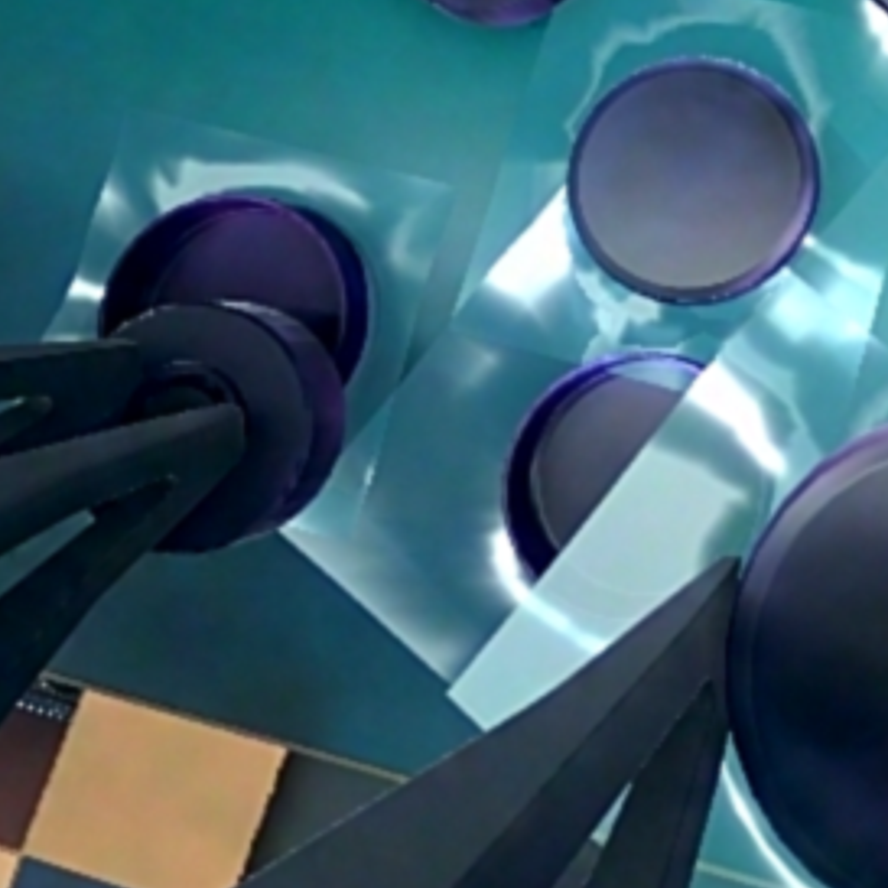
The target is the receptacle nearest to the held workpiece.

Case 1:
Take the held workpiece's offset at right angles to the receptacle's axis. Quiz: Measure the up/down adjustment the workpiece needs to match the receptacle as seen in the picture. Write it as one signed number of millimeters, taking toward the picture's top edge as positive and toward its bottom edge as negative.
+24.9 mm
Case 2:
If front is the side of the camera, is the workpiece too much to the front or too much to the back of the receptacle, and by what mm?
Too much to the front, 11.8 mm.
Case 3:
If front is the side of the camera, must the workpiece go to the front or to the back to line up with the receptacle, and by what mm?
To the back, 11.8 mm.
